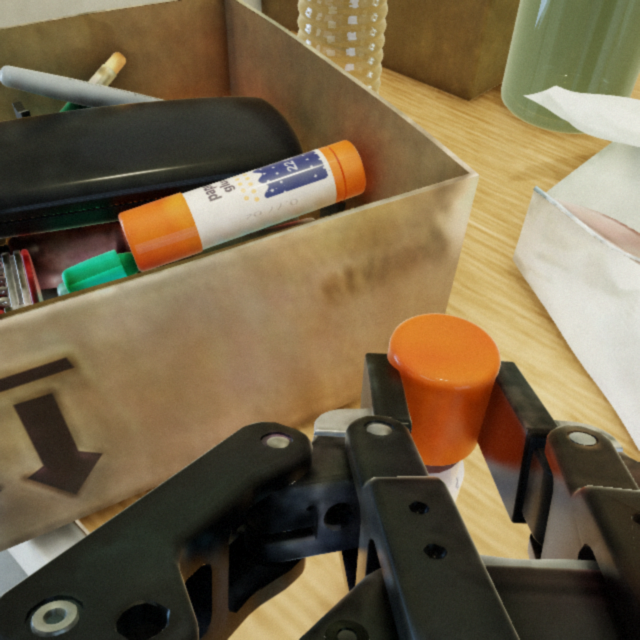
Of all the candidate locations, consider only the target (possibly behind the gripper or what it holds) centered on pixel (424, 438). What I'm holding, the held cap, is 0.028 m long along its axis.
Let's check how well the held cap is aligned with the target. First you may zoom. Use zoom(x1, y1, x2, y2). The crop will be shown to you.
zoom(310, 300, 540, 530)
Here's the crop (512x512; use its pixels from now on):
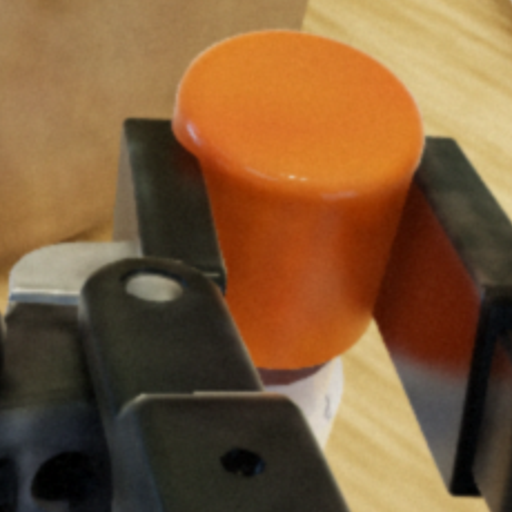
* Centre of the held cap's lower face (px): (261, 279)
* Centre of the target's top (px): (254, 309)
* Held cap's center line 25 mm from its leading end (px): (299, 122)
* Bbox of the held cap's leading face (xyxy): [147, 198, 375, 370]
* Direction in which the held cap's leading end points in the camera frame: [-0.06, 0.77, 0.64]
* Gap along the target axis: 6 mm
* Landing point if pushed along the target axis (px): (254, 309)
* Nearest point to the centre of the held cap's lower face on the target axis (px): (262, 279)
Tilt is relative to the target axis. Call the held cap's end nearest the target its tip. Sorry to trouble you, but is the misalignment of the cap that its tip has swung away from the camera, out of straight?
No
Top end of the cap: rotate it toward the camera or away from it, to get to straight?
Toward
